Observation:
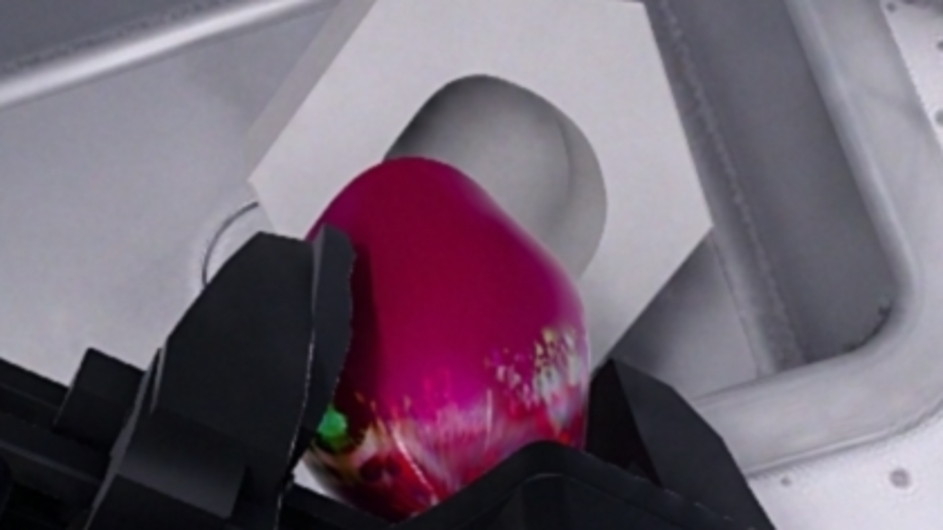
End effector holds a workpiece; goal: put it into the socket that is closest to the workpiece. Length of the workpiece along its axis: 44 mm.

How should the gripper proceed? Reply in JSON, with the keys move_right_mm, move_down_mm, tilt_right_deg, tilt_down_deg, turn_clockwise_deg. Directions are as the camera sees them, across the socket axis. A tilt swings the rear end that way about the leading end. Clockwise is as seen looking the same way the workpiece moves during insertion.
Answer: {"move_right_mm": 20.7, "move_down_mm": 1.7, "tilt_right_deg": 8, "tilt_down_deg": -10, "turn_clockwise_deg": 0}
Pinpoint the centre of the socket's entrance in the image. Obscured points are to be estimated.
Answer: (488, 205)
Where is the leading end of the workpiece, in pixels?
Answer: (427, 311)
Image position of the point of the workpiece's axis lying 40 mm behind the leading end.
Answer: (434, 491)
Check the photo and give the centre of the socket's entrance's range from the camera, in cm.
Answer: 23.6 cm
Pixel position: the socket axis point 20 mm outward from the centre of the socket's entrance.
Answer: (513, 235)
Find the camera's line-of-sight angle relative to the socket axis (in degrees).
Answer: 18.7 deg
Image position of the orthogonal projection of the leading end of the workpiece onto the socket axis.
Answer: (579, 316)
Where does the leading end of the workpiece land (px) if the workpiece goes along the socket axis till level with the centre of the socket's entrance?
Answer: (371, 199)
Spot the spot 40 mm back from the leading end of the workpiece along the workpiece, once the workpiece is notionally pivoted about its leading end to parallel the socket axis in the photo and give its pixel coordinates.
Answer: (489, 434)
